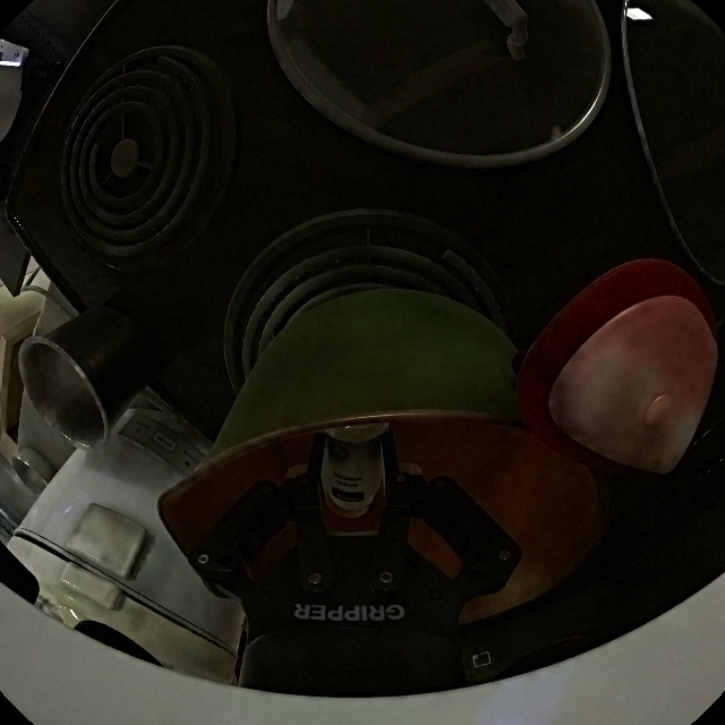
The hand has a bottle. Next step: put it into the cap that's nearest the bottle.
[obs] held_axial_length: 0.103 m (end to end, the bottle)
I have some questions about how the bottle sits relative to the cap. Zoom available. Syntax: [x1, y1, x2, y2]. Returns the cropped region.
[300, 360, 460, 520]
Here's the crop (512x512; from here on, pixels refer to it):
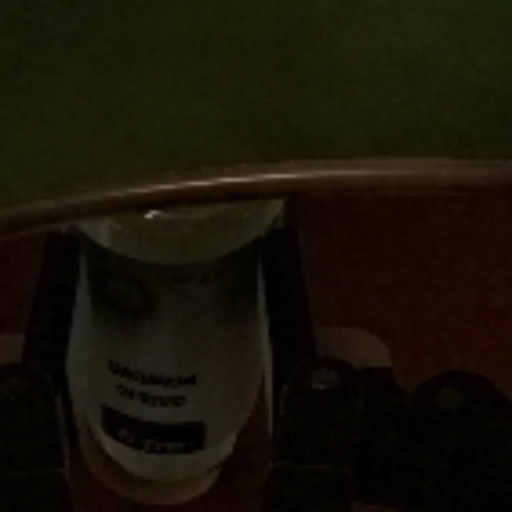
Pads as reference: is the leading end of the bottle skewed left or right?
Left
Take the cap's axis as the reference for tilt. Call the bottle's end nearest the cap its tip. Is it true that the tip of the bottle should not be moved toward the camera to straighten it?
No
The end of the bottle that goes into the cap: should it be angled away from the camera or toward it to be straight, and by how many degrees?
Toward the camera, 11°
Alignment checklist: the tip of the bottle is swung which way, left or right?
right
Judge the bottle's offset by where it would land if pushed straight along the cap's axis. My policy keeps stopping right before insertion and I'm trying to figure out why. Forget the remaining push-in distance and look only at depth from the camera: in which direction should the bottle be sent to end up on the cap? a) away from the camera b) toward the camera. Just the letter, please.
a
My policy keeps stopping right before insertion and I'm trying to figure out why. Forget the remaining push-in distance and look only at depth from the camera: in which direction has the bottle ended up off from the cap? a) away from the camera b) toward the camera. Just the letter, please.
b
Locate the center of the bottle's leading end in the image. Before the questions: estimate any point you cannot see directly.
(167, 418)
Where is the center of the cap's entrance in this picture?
(160, 418)
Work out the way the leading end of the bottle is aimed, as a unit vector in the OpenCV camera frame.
[-0.03, 0.78, 0.62]
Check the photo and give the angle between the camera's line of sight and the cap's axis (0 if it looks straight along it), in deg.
40°
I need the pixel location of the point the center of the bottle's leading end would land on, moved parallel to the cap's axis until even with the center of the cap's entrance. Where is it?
(163, 434)
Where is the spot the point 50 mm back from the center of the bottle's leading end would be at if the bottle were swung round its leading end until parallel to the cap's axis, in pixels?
(210, 282)
